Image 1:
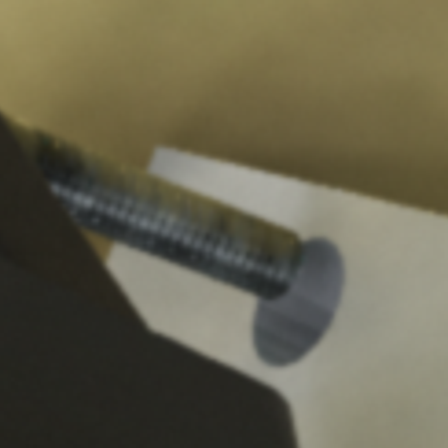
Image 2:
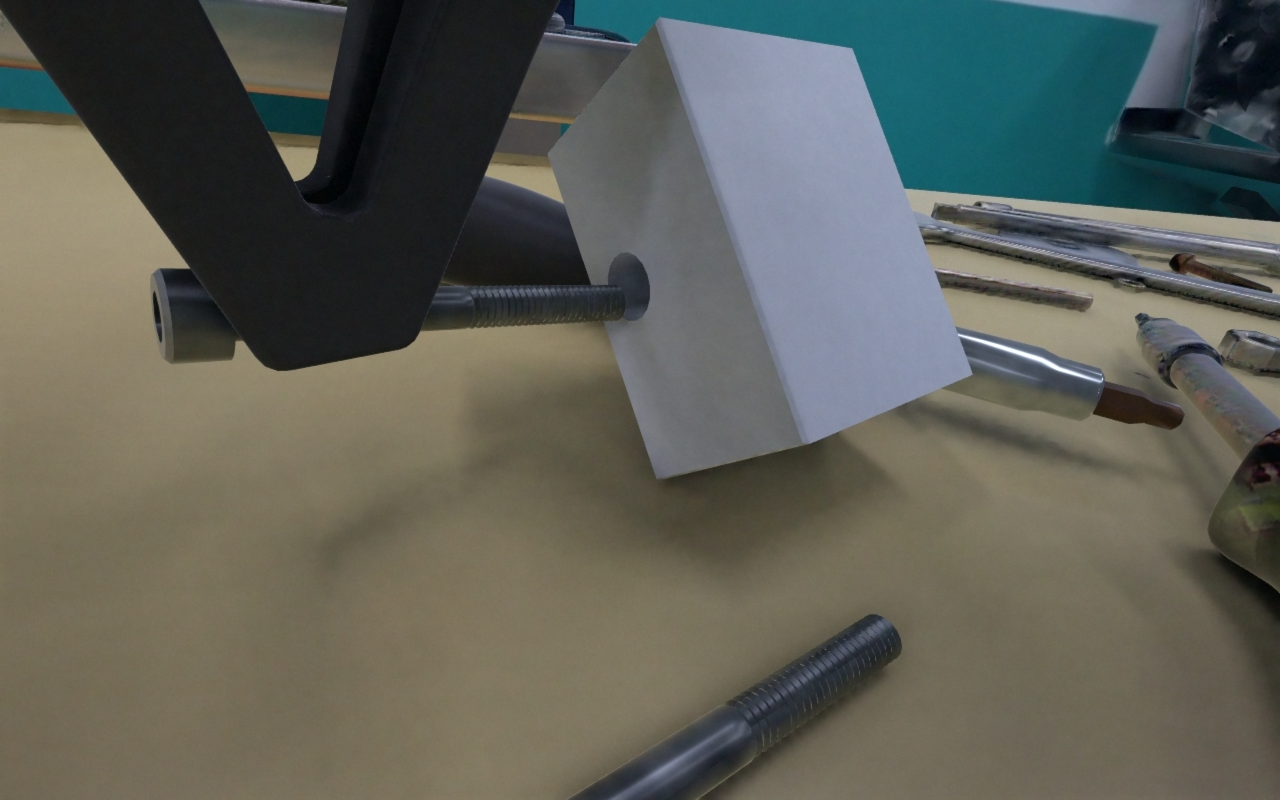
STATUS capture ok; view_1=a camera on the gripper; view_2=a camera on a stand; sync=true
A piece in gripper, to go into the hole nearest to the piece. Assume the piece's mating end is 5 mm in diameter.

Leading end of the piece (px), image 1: x=283, y=266
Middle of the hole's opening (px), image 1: x=297, y=302
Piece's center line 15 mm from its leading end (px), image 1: x=109, y=198
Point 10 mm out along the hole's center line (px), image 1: x=181, y=244
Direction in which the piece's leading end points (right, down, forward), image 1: [0.80, 0.31, 0.51]
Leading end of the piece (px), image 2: x=617, y=302
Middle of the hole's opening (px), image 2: x=628, y=287
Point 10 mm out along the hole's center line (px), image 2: x=567, y=296
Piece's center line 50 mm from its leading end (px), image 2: x=181, y=316
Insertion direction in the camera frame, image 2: [0.77, -0.22, 0.60]
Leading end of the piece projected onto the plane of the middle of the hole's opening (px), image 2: x=624, y=301
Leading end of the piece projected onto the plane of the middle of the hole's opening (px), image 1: x=297, y=273
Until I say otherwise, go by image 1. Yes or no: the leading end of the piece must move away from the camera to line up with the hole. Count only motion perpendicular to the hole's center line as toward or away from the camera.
No
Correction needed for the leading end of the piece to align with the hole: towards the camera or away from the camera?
Towards
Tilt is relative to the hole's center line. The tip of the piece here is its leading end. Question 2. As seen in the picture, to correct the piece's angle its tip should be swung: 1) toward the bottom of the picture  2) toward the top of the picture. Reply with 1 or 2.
1
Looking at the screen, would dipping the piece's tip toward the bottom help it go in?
Yes
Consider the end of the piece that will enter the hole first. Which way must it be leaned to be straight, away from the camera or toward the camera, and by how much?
Toward the camera, 5.4°
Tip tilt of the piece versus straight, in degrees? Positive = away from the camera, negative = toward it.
+5.4°
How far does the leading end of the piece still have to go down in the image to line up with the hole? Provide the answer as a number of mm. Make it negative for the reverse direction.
1.7
